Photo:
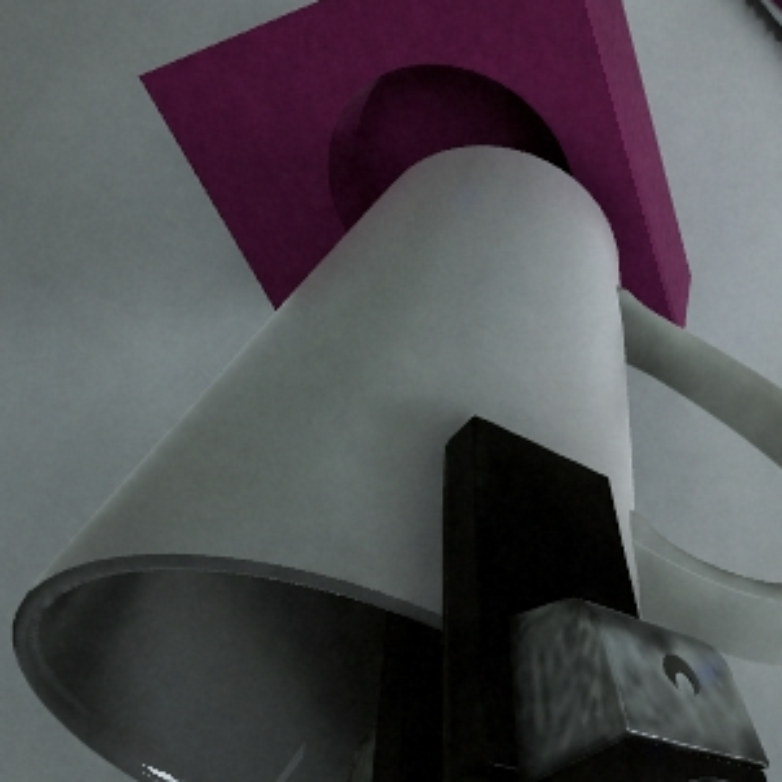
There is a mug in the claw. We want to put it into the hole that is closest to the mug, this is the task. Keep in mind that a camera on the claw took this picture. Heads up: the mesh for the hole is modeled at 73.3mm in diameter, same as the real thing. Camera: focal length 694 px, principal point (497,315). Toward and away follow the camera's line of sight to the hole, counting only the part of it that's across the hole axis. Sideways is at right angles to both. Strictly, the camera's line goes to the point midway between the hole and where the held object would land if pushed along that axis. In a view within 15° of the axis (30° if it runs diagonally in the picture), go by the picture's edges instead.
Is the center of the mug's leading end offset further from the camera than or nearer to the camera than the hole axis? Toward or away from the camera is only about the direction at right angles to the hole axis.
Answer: further
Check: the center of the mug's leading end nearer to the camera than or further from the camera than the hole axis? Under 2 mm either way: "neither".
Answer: further
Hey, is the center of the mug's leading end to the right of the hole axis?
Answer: yes
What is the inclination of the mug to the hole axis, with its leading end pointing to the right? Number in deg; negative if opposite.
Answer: -6
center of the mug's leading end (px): (492,264)
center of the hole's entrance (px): (447,199)
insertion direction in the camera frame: [0.28, -0.55, 0.79]
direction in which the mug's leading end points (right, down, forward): [0.17, -0.57, 0.80]
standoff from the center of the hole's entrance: 6.6 mm
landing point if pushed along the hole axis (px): (498,253)
